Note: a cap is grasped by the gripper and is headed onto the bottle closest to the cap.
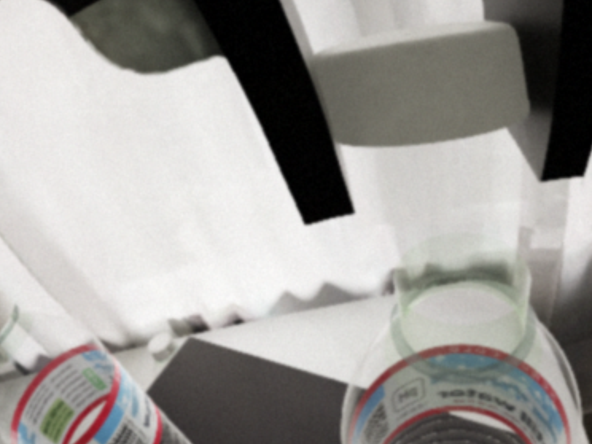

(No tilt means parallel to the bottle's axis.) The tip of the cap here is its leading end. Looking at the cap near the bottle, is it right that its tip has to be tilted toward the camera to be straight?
No
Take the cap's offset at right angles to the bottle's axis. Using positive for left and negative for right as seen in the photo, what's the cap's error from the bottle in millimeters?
+3.0 mm
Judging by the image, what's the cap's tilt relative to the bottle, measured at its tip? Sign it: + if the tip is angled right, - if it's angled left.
3°
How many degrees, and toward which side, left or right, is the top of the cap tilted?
3 degrees, left
